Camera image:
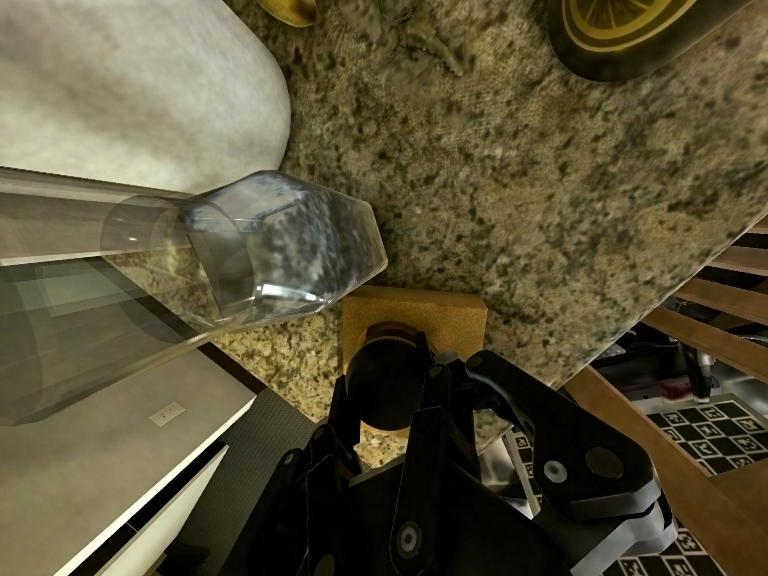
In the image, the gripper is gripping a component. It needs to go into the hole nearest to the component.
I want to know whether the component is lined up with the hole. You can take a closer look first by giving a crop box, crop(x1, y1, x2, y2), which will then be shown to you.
crop(330, 280, 460, 410)
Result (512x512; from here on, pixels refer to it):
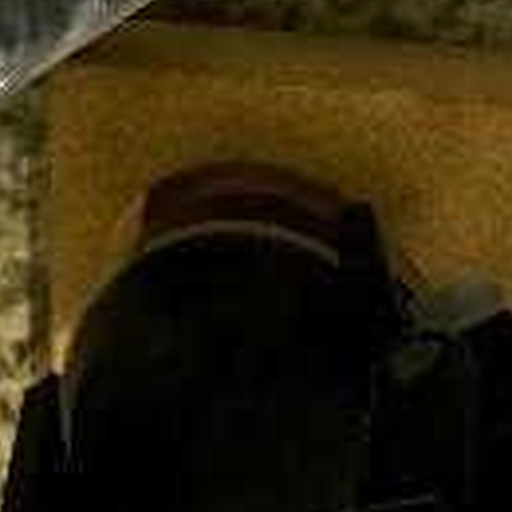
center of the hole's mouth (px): (248, 305)
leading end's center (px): (243, 318)
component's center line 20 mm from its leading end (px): (236, 375)
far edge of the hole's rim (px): (200, 427)
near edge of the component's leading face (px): (288, 199)
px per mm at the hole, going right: 5.5
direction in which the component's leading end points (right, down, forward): [0.08, -0.16, 0.98]
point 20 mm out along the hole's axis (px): (224, 366)
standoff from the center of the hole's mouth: 4 mm
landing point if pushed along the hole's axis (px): (247, 306)
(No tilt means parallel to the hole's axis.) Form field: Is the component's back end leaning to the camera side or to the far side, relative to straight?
The back end leans 7° to the camera side.
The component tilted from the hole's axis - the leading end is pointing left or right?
left
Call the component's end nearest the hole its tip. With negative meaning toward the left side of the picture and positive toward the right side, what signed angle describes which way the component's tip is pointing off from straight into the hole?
-7°
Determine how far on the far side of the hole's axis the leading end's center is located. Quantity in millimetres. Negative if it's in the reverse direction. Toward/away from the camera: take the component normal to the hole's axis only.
0
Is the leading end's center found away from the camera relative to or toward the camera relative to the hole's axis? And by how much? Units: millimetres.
0 mm
